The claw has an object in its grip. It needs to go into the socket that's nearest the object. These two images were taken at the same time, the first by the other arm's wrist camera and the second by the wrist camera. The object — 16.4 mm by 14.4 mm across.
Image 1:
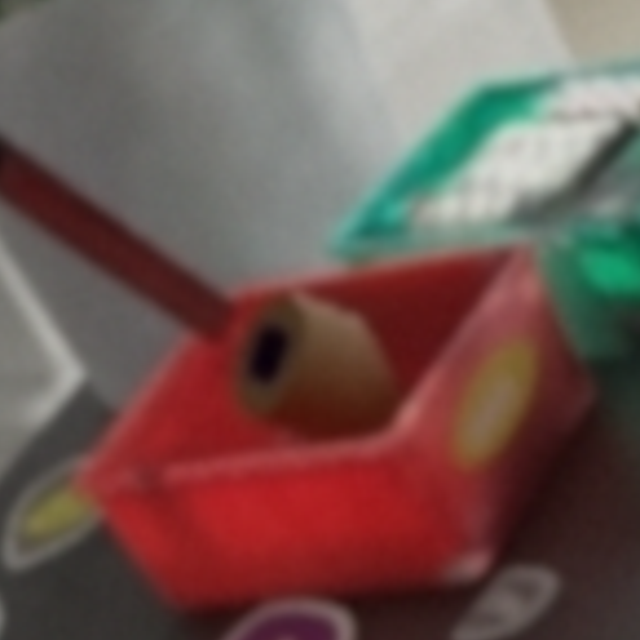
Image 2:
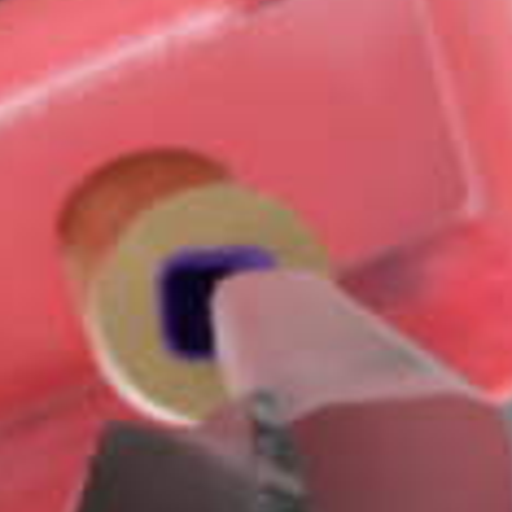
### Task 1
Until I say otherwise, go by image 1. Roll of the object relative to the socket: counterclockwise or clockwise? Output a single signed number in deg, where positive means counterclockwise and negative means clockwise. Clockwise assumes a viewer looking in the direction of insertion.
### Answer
1
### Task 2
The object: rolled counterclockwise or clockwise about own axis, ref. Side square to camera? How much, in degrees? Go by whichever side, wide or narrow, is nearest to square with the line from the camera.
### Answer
Hard to tell from this view: somewhere between 18° clockwise and 17° counterclockwise. A closer look or another angle would help.
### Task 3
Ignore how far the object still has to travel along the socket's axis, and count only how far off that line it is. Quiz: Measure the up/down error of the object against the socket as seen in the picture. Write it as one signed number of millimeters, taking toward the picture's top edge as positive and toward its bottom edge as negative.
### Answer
+4.0 mm
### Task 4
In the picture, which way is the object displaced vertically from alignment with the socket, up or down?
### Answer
Up
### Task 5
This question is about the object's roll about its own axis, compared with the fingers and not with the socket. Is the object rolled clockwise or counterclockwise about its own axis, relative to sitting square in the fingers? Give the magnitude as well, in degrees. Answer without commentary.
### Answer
28° counterclockwise
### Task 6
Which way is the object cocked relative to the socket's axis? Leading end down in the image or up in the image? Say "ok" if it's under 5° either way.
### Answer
down
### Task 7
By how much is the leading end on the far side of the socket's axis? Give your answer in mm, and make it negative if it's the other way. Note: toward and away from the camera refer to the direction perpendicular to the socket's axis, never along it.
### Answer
3.8
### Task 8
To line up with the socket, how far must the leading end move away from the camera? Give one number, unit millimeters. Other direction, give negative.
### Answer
-3.8
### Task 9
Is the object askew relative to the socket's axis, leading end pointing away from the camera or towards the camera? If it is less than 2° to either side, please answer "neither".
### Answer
away
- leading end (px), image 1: (216, 318)
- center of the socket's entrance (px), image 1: (268, 354)
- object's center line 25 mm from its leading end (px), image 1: (161, 280)
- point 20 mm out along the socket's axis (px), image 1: (217, 333)
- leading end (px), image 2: (269, 319)
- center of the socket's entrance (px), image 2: (219, 303)
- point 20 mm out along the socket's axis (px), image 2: (242, 293)
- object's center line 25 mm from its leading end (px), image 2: (283, 339)
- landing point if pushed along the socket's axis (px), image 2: (245, 327)
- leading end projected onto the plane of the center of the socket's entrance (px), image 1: (267, 338)
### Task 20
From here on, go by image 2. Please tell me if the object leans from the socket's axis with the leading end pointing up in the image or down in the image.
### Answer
up
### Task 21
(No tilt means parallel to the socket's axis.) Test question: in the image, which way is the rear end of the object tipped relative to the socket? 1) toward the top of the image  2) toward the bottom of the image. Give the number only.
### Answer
2
